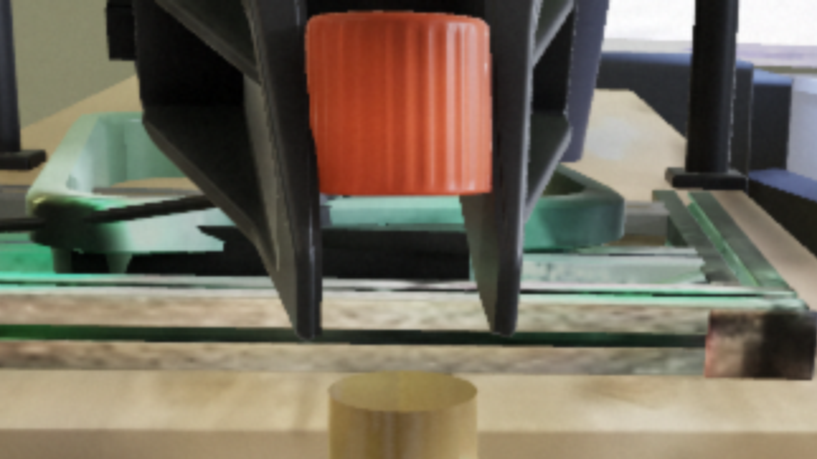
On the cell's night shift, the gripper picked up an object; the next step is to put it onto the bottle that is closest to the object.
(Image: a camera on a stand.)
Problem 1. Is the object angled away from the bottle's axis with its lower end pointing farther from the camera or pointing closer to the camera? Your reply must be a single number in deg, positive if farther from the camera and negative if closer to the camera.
-5

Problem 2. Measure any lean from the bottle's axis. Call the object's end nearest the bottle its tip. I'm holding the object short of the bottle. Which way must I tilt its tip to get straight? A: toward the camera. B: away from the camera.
B

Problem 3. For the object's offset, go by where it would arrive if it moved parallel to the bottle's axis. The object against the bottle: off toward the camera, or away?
toward the camera

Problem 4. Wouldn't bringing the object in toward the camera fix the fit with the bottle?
No

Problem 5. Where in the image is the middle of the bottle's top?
[403, 389]

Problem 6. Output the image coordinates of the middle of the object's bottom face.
[402, 191]

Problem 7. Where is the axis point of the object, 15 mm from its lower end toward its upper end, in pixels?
[399, 74]

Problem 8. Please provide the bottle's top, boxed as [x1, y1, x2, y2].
[327, 369, 476, 411]

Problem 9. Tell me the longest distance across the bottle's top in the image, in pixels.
149

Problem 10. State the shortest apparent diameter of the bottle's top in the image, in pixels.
42

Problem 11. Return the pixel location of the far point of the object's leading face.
[402, 187]

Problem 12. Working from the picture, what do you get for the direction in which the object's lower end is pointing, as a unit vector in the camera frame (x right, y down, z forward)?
[0.00, 0.98, 0.18]

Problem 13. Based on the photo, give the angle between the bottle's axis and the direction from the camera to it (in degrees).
74

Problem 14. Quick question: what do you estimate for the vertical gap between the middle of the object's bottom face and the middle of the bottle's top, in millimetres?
27.7

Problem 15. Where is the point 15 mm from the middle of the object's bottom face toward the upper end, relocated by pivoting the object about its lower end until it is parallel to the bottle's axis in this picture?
[401, 74]

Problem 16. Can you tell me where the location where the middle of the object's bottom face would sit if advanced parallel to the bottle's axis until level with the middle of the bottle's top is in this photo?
[402, 394]

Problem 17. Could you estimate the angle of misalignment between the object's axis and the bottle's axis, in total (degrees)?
5
